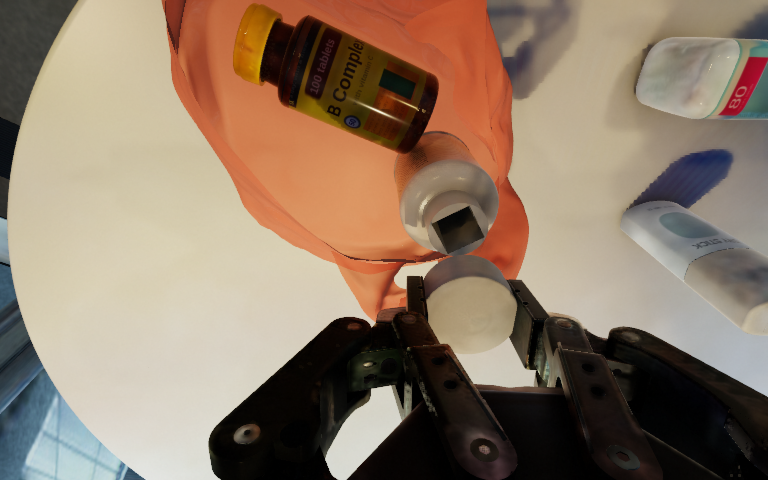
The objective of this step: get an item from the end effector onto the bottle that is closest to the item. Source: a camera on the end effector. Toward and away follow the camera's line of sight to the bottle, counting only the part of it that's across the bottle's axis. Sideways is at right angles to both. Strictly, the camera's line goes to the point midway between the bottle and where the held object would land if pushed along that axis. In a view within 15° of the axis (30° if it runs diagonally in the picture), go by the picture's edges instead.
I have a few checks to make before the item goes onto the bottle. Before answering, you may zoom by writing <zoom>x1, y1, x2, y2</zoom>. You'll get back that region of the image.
<zoom>320, 160, 530, 370</zoom>
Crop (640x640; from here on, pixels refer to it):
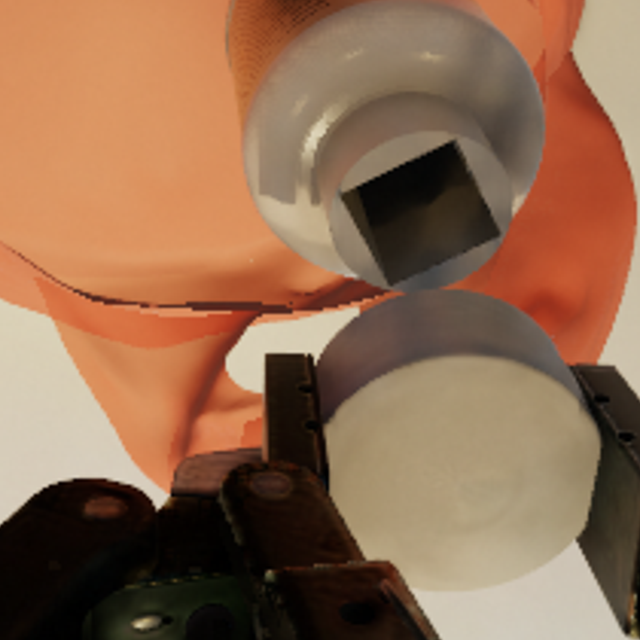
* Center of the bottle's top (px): [421, 215]
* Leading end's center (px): [435, 402]
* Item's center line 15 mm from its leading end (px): [451, 463]
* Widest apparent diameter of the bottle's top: 188 px
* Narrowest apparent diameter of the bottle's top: 155 px
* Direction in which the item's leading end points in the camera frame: [0.05, -0.43, 0.90]
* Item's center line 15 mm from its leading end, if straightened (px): [459, 471]
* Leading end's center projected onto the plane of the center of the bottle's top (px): [393, 281]
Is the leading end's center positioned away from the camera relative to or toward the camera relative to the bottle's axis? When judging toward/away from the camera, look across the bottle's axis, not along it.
Away
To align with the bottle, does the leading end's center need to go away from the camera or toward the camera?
Toward
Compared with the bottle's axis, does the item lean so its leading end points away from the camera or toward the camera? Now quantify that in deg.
Away, 7°
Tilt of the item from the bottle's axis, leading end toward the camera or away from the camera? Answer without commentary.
Away
